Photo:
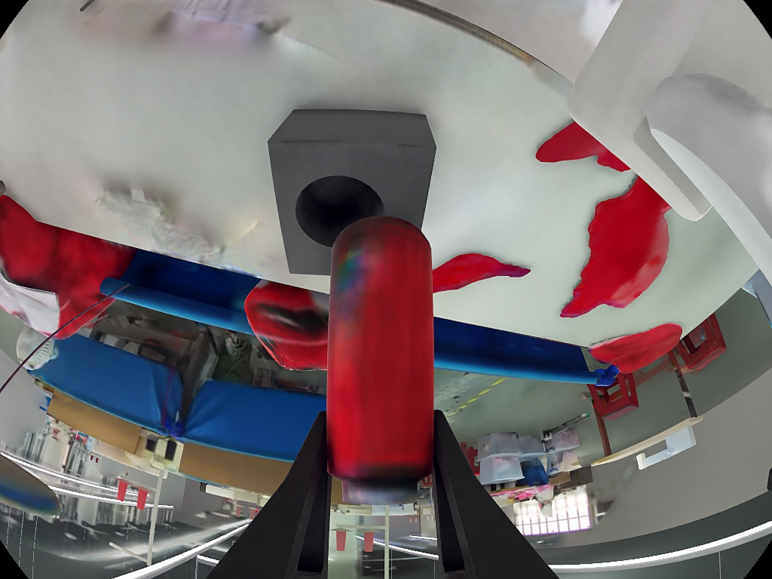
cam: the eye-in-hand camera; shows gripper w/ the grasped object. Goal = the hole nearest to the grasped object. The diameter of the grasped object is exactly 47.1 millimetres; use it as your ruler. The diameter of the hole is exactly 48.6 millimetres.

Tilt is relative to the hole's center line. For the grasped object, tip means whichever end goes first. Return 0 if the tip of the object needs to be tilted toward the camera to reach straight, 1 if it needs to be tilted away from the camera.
1
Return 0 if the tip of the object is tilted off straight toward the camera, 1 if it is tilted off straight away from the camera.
0
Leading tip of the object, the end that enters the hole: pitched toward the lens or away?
Toward the lens
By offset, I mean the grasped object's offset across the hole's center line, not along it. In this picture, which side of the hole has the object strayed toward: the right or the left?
It has strayed toward the right.
